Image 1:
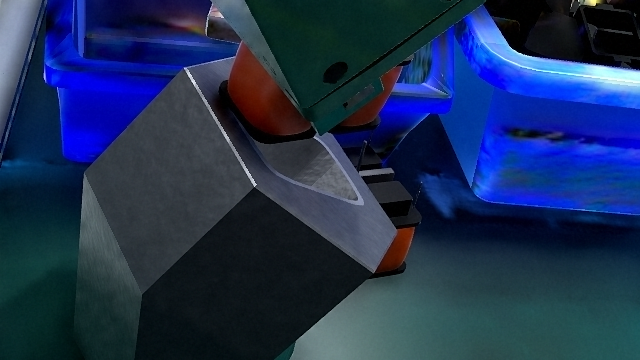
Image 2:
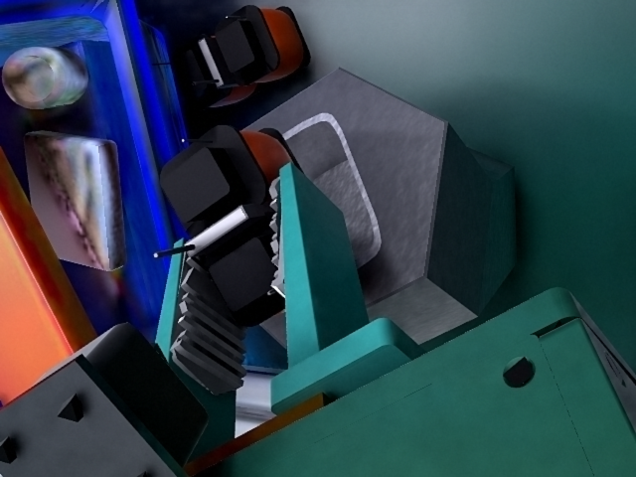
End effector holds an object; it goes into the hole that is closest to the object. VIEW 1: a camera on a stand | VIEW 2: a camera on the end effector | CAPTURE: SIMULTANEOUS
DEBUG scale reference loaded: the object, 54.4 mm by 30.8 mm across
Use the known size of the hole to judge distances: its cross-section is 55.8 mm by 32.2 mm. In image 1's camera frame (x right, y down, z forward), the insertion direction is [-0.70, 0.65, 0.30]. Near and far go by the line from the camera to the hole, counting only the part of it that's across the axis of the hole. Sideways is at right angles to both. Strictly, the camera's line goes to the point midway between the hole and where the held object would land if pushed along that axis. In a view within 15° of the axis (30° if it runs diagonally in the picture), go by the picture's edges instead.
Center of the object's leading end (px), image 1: (300, 107)
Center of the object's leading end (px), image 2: (280, 217)
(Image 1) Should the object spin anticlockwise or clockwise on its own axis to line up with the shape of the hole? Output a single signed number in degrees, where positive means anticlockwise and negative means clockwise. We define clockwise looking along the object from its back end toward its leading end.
-1
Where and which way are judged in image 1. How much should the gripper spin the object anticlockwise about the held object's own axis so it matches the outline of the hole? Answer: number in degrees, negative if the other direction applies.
-1
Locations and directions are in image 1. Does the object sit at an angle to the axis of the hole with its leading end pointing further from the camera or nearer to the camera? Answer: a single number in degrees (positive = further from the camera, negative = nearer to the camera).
20
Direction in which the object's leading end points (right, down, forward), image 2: [0.37, -0.11, 0.92]
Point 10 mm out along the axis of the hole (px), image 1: (320, 135)
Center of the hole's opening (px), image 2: (313, 199)
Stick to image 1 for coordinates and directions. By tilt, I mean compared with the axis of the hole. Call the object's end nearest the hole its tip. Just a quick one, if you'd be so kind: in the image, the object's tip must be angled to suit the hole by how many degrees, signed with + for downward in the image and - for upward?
-18°
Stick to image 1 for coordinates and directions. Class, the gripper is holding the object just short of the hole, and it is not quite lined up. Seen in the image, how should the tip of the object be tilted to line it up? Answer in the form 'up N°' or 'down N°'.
up 18°
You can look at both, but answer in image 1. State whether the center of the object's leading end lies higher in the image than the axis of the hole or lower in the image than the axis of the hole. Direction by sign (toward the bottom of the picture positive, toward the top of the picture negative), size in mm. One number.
-11.2
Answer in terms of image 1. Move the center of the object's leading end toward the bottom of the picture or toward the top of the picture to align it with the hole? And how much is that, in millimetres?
Down, 11.2 mm
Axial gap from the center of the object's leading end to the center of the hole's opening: 12.4 mm
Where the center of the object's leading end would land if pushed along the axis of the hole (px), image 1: (275, 132)
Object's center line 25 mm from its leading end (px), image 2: (242, 225)
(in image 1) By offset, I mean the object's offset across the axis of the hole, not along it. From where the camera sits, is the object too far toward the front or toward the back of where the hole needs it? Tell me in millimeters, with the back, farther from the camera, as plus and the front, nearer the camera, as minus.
-2.2 mm
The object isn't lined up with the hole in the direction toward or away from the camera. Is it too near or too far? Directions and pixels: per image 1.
Too near
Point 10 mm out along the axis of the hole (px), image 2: (298, 188)
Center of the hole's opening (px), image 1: (299, 155)
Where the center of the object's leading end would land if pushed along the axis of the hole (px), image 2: (300, 230)
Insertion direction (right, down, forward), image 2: [0.49, 0.32, 0.81]
